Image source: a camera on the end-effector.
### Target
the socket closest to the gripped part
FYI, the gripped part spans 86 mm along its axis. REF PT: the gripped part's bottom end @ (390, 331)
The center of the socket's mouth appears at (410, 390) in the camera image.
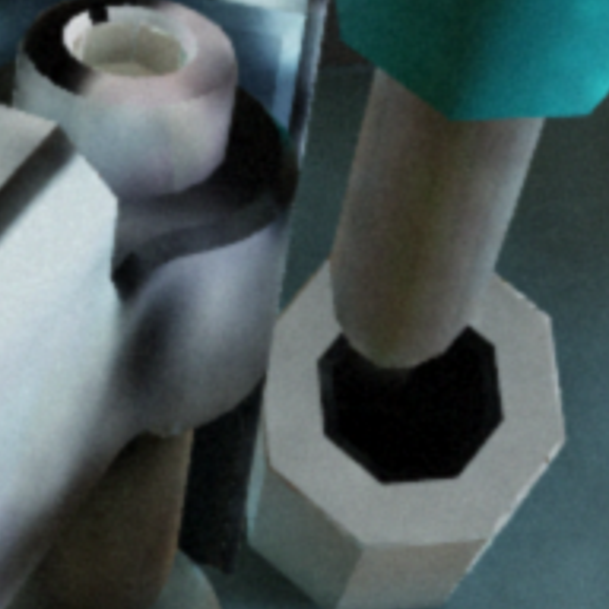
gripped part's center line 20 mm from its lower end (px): (436, 176)
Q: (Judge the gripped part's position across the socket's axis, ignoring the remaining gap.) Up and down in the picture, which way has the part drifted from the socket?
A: Down
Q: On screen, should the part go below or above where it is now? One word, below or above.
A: above
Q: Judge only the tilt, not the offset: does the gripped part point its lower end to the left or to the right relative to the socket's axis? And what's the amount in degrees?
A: left, 3 degrees
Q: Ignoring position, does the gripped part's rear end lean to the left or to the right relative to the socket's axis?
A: right
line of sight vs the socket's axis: 13 degrees
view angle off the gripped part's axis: 27 degrees
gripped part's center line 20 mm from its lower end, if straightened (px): (418, 251)
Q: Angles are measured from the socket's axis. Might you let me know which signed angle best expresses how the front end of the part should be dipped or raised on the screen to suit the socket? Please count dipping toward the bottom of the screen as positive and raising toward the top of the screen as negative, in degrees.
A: -13°
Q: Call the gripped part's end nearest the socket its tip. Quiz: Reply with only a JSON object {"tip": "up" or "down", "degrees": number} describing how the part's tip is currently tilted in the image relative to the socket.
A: {"tip": "down", "degrees": 13}
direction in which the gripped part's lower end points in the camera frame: [-0.12, 0.60, 0.79]
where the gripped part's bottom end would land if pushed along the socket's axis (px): (360, 417)
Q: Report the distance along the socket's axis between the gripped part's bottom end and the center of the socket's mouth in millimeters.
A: Unclear when looking along the axis: roughly 17 to 39 mm. A look from the side would help.
